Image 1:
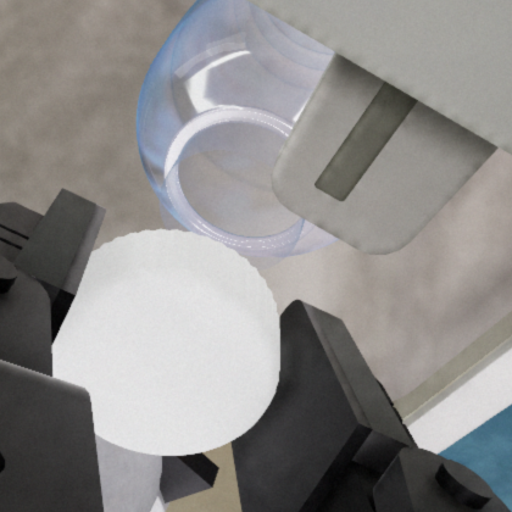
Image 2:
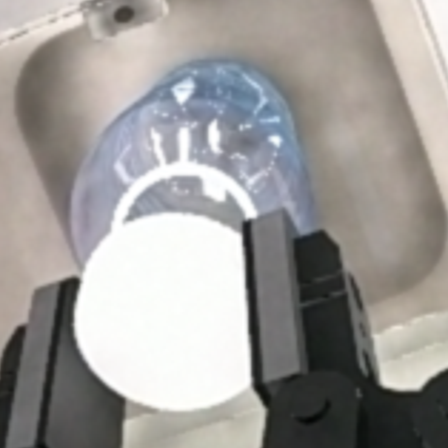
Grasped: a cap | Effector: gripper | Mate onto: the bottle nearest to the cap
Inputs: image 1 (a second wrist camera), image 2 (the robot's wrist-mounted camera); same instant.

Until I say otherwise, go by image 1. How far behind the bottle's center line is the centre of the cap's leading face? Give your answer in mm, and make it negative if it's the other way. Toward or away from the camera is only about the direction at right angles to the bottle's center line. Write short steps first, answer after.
Image 1: leading end at [168, 326], bottle at [242, 185]
Image 2: leading end at [178, 297], bottle at [185, 237]
Let g be the gap along the axis, d the offset away from image 1's camera, and s the offset to the right in image 1
s ≈ -1.3 mm
In image 1 it looks 22.4 mm out along the axis: 0.58 g + 0.82 d + 0.01 s = 22.4
In image 2 it looks 9.7 mm out along the axis: 0.23 g - 0.68 d + 0.7 s = 9.7
Solving: g = 41.1 mm, d = -1.7 mm
So: -1.7

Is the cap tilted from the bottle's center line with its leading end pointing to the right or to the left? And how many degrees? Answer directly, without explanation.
left, 9°

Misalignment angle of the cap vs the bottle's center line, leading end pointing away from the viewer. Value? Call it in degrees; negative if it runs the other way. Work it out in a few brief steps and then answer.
If it were straight, the cap would be seen about 47° from end-on
It's seen about 34° from end-on
Its tail end leans 47 - 34 = 13° toward the viewer, so its leading end points away from the viewer
So: +13

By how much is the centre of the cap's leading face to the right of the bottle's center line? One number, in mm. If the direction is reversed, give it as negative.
-1.3
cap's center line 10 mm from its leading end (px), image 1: [161, 369]
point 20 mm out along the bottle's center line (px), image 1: [212, 250]
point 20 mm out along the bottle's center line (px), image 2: [177, 261]
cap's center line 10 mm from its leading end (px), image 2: [172, 331]
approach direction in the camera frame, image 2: [0.02, -0.18, 0.98]
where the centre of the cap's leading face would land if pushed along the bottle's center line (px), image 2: [194, 240]
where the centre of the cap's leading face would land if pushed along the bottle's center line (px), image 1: [238, 176]

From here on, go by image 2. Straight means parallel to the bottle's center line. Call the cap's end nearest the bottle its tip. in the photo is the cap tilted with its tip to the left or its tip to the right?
right

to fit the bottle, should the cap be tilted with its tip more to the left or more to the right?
left

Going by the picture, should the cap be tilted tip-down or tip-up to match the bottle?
tip-down

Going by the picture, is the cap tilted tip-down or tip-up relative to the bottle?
tip-up
